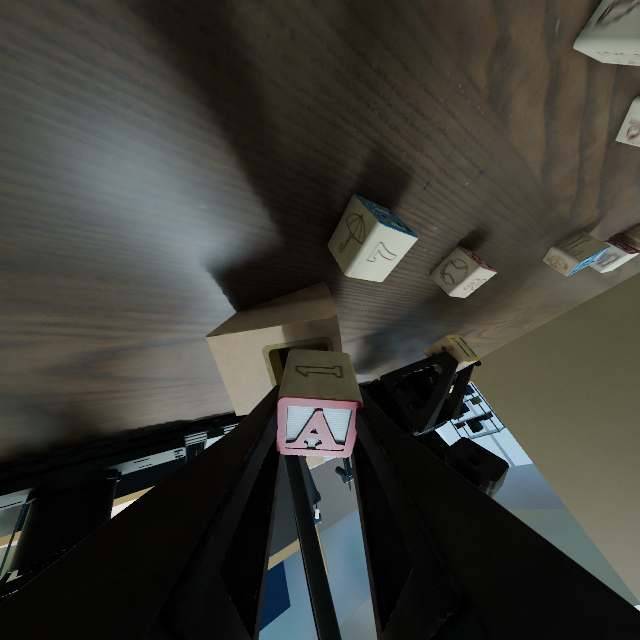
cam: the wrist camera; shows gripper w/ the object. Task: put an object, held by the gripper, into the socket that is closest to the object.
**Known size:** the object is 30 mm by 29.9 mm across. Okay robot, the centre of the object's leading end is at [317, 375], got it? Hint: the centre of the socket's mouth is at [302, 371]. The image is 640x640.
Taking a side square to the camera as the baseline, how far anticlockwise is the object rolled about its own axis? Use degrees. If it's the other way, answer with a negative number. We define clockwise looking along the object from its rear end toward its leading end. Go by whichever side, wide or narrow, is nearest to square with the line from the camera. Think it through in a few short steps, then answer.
Across its leading end, its midline runs from [287, 373] to [346, 377]
Square to the camera, that would run from [287, 375] to [347, 375]
So it's rolled about 6° clockwise
=> -6
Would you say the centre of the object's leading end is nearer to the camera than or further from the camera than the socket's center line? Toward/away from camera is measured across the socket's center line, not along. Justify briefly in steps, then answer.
Leading end at [317, 375], socket at [302, 371]
Gap along the axis ≈ 9.8 mm
Pushed straight in, it lands at [317, 365]
Its miss has a component of 7.7 px nearer to the camera
Scale that way ≈ 1.57 px/mm
Offset = 7.7 / 1.57 = 4.9 mm
=> nearer
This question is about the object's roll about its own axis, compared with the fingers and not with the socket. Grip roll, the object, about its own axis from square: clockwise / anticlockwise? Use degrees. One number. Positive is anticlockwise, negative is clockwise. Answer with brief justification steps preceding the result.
Across its leading end, its midline runs from [287, 373] to [346, 377]
Square in the fingers, that would run from [287, 376] to [347, 375]
So it's rolled about 6° clockwise
=> -6
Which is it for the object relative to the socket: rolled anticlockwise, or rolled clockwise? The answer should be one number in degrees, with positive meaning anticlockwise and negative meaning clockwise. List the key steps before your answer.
Across its leading end, its midline runs from [287, 373] to [346, 377]
Matched to the socket, that would run from [288, 379] to [346, 371]
So it's rolled about 15° clockwise
=> -15
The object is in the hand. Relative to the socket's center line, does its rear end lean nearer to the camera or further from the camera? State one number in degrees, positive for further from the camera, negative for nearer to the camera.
4
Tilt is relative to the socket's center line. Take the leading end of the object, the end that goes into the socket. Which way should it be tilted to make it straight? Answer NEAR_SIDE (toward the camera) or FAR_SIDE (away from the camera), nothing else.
FAR_SIDE
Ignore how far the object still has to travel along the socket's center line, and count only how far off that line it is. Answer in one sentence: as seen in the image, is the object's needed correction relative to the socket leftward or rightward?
Its needed correction is leftward.
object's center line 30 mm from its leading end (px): [317, 429]
